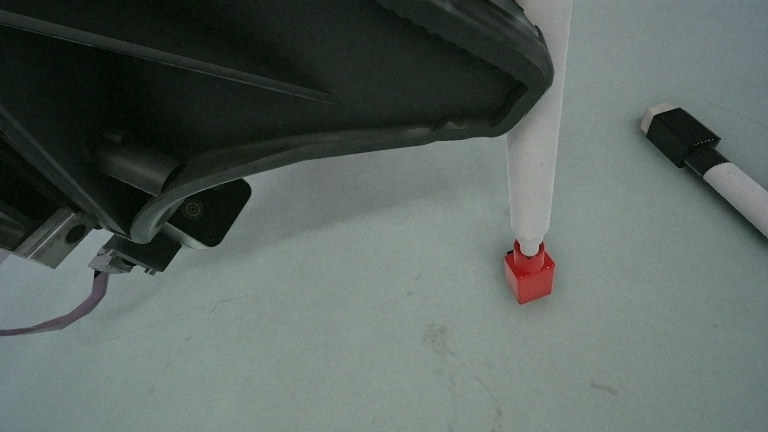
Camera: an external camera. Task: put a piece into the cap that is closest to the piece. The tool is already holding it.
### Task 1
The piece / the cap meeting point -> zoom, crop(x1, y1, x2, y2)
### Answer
crop(460, 190, 580, 310)
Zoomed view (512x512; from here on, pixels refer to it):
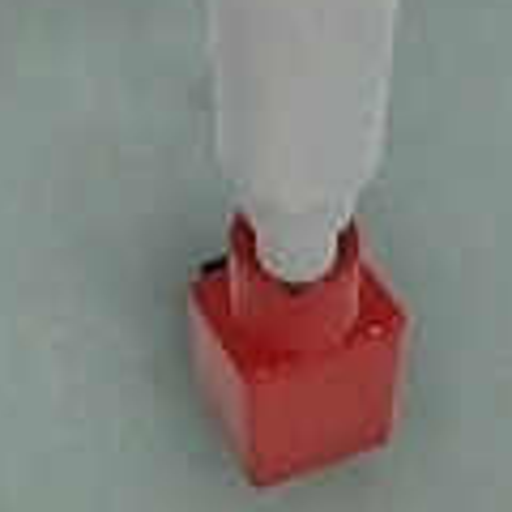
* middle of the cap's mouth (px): (293, 237)
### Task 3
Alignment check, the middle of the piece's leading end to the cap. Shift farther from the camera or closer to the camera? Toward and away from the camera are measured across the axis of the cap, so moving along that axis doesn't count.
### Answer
farther
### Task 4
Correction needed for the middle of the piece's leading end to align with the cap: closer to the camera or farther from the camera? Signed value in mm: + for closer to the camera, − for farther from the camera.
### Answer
-5.9
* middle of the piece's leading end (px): (295, 289)
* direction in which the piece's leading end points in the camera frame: [0.35, 0.59, 0.73]
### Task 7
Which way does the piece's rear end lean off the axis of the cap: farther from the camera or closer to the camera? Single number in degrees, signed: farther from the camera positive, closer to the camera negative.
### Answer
-1
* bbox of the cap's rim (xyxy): [241, 197, 347, 279]
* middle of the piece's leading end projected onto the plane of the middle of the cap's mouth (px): (295, 305)
